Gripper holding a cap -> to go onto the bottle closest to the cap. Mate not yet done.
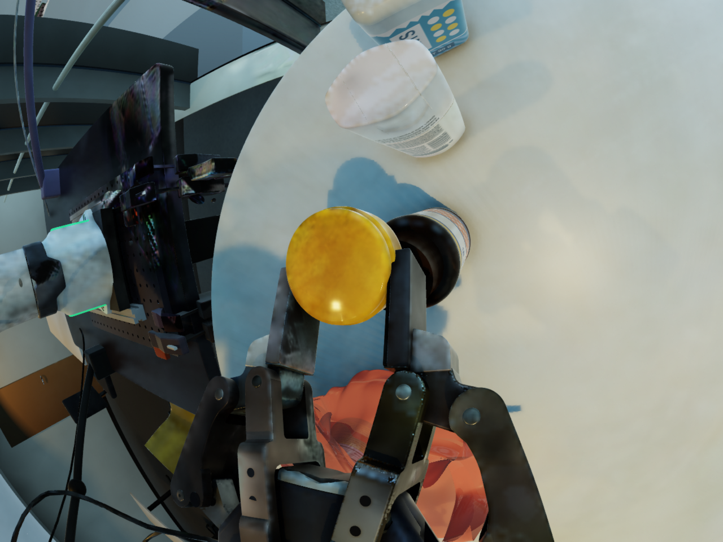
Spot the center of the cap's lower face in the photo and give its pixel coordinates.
[351, 264]

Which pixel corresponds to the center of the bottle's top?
[395, 277]

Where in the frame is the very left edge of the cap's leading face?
[306, 259]

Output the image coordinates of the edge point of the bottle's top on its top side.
[396, 239]

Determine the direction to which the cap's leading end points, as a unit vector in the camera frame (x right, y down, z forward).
[0.42, -0.08, 0.90]

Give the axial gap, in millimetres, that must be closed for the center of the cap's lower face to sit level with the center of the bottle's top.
18.7 mm

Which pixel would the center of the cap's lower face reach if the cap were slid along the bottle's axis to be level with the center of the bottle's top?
[370, 254]

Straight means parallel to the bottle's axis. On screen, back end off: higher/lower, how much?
Higher, 8°

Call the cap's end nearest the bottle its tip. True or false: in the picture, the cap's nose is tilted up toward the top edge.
False

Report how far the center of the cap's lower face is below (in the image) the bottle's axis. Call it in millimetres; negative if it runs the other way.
-8.7

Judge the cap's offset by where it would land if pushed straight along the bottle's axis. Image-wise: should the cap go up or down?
Down

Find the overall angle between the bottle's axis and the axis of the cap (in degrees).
9
